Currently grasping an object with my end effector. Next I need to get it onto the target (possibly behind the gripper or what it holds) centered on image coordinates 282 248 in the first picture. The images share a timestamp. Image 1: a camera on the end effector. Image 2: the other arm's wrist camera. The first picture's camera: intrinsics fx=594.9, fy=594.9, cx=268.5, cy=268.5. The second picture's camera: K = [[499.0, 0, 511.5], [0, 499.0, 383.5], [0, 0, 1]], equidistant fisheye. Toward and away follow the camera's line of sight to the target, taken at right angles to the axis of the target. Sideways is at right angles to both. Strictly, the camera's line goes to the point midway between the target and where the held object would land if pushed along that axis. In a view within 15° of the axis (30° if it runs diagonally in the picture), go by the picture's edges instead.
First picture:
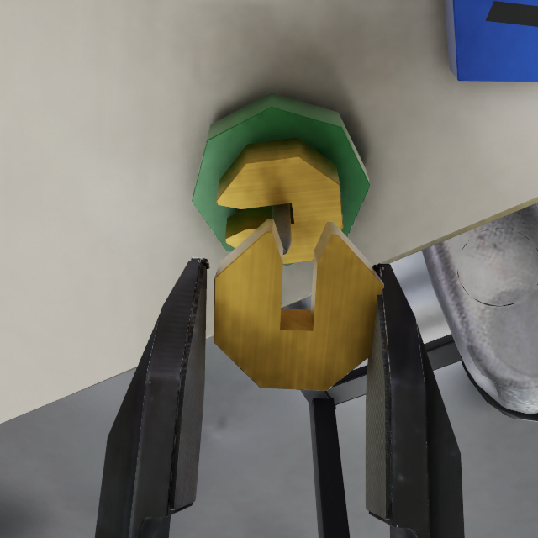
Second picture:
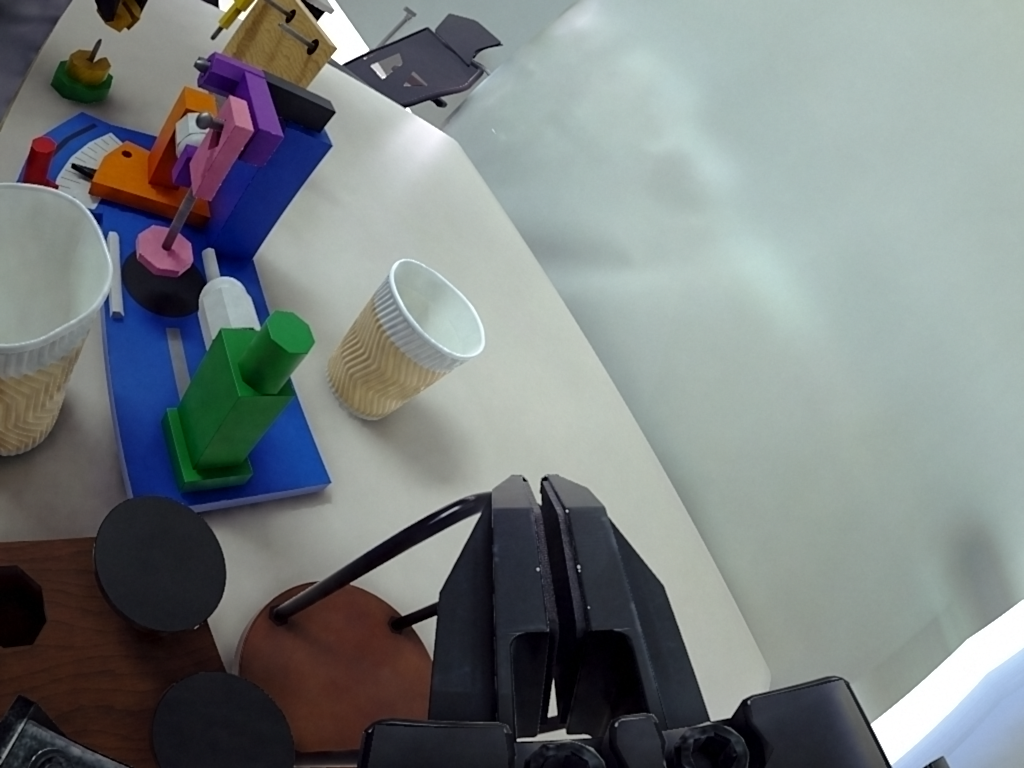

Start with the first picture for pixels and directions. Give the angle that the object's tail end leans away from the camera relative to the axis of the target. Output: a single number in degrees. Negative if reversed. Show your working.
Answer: If it were straight, the object would be seen about 38° from end-on
It's seen about 19° from end-on
Its tail end leans 38 - 19 = 19° closer to the camera, so its leading end points farther from the camera
Final answer: -19
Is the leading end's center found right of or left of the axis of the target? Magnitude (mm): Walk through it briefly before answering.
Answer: Leading end at (296, 295), target at (282, 248)
Gap along the axis ≈ 23.5 mm
Pushed straight on, it lands at (293, 240)
Its miss has a component of 11.4 px right
Scale that way ≈ 3.72 px/mm
Offset = 11.4 / 3.72 = 3.1 mm
Final answer: Right, 3.1 mm
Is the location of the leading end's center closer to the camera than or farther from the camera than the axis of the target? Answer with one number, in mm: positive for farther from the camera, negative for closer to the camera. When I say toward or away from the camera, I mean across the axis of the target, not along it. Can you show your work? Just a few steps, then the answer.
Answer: The first picture: leading end at (296, 295), target at (282, 248)
The second picture: leading end at (113, 15), target at (100, 40)
Let g be the gap along the axis, d the offset away from the first picture's camera, and s the offset to the right in the first picture
s ≈ 3.1 mm
In the first picture it looks 11.0 mm out along the axis: 0.56 g + 0.83 d - 0.01 s = 11.0
In the second picture it looks 20.4 mm out along the axis: 0.93 g + 0.15 d - 0.34 s = 20.4
Solving: g = 23.5 mm, d = -2.6 mm
Final answer: -2.6
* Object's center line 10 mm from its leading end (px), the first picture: (297, 309)
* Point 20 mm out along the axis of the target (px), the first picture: (283, 294)
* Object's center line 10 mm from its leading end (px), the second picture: (122, 6)
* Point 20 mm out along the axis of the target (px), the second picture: (110, 17)
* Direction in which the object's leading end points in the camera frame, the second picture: [-0.90, 0.40, 0.19]
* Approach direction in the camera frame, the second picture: [-0.71, 0.56, 0.43]
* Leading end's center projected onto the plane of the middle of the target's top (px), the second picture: (100, 42)
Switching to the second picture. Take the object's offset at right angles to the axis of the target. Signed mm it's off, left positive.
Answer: -1.0 mm
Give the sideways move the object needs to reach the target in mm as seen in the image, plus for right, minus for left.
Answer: -1.0 mm
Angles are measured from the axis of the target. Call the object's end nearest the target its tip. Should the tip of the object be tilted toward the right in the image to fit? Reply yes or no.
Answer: yes
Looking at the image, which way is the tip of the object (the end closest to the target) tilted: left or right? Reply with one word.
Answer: left
